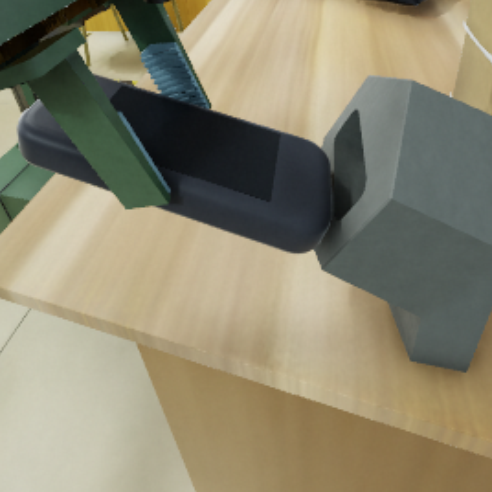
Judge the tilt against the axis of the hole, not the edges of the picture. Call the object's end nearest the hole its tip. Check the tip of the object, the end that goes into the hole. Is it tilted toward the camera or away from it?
Toward the camera

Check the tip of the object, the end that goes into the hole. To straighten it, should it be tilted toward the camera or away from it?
Away from it

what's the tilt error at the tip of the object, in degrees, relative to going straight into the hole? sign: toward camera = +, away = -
+5°

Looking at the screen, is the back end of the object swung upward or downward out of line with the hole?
downward

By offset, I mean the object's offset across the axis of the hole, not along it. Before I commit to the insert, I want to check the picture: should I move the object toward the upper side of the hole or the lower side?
Move it toward the upper side in the picture.
